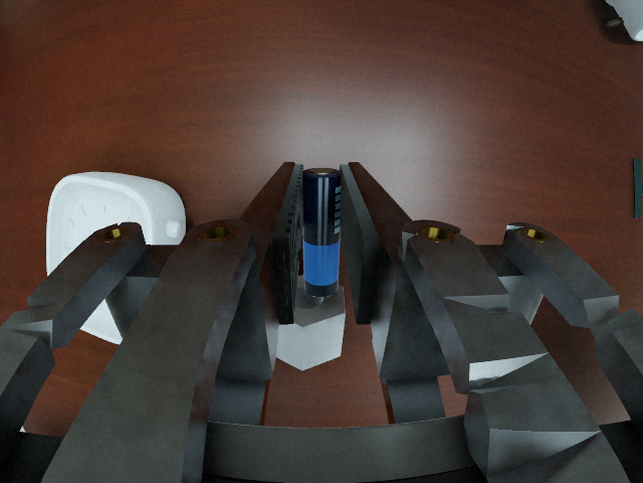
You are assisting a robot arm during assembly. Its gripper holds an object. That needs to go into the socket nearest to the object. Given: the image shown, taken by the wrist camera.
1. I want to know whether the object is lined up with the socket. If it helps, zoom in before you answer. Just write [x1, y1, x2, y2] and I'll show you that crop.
[190, 160, 380, 350]
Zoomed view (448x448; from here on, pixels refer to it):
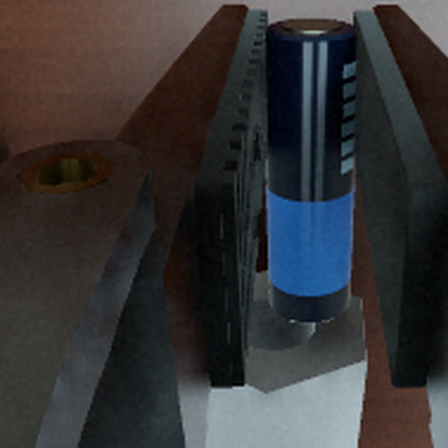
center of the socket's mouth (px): (272, 323)
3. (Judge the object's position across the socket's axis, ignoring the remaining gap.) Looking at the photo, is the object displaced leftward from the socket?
No
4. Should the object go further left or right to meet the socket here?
left
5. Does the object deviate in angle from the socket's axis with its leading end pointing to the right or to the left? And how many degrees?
right, 2°
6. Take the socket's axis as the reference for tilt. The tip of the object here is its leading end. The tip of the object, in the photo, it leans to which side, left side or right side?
right
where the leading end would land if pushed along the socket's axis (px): (308, 324)
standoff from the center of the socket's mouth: 3.4 mm
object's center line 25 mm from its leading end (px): (310, 179)
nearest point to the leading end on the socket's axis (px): (272, 307)
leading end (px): (309, 308)
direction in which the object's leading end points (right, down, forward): [-0.01, 0.90, 0.43]
